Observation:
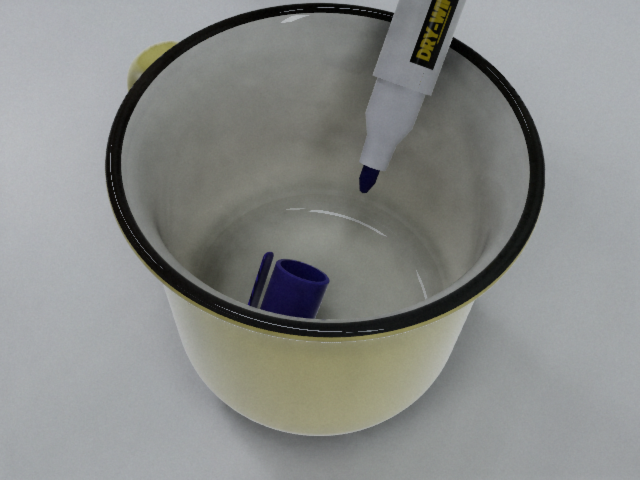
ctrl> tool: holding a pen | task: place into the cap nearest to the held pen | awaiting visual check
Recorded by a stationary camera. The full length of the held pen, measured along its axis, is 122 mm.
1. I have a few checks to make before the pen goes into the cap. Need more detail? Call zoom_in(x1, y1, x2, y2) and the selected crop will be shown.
zoom_in(160, 70, 480, 390)
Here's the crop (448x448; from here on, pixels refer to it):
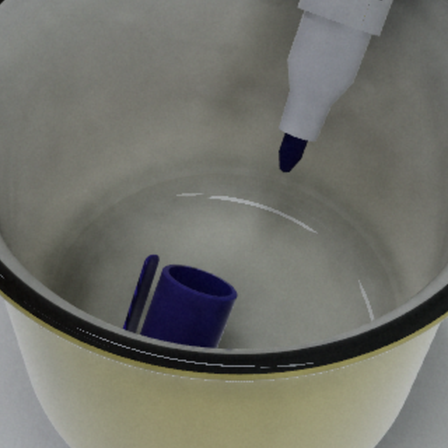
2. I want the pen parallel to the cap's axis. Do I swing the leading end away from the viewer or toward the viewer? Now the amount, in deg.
toward, 2 deg
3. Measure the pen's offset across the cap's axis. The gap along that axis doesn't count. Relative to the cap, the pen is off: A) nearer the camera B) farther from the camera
A
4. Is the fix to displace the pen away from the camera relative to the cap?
Yes
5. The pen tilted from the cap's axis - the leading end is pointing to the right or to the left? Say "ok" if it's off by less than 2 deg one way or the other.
ok
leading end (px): (283, 172)
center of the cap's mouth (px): (200, 281)
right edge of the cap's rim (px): (232, 292)
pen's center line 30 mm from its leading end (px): (341, 13)
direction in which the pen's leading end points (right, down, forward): [-0.32, 0.91, 0.28]
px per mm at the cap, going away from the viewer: 1.6
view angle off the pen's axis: 79 deg
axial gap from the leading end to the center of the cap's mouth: 26.5 mm
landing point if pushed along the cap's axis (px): (234, 300)
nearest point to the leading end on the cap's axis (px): (246, 155)
